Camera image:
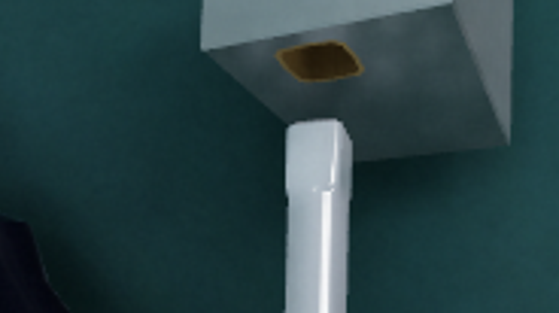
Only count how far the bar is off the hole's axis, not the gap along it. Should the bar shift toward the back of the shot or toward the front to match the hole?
Toward the front

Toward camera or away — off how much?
8.2 mm away from the camera.

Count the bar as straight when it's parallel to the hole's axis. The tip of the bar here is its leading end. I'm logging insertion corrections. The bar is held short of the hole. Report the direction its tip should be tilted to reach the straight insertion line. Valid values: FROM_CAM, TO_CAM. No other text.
TO_CAM

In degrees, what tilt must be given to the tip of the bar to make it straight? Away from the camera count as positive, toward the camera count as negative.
-4.1°

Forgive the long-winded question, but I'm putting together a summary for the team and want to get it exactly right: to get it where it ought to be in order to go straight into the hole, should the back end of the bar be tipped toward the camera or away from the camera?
Away
